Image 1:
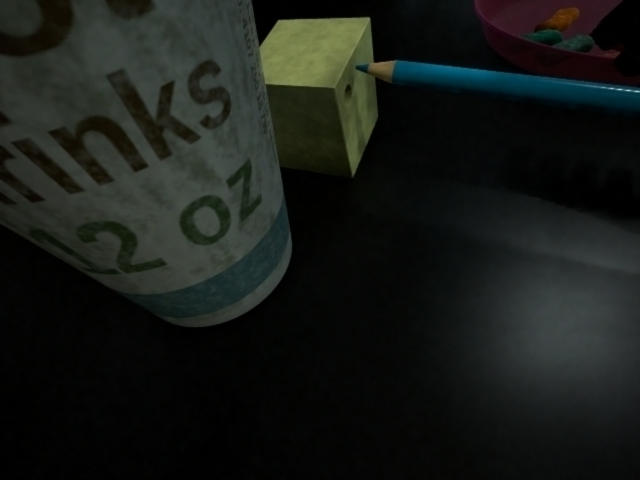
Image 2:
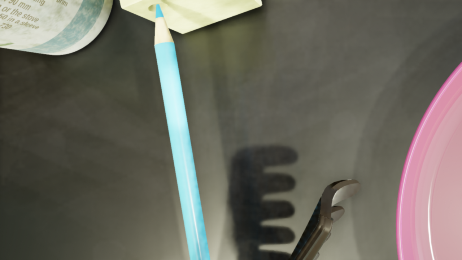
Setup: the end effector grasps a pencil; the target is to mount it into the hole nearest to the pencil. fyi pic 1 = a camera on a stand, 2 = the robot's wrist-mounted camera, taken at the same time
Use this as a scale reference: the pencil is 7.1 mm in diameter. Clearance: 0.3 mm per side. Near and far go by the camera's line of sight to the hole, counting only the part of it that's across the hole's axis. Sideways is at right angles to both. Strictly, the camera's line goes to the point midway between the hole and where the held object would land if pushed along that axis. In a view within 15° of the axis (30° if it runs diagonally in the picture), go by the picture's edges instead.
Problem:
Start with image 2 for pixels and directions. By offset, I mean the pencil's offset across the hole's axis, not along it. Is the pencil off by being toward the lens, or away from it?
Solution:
Toward the lens, 9.3 mm.
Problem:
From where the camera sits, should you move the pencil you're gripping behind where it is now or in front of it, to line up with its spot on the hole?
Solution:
Behind
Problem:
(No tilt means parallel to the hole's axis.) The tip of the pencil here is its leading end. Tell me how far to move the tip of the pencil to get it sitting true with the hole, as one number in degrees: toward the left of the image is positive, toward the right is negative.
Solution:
3°
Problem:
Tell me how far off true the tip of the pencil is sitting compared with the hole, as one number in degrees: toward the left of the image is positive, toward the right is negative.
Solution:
-3°
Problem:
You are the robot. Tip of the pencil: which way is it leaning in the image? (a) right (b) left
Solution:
a
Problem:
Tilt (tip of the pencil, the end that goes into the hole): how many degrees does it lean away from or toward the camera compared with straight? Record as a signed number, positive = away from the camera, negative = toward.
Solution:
-4°
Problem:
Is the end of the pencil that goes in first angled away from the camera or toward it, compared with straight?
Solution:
toward
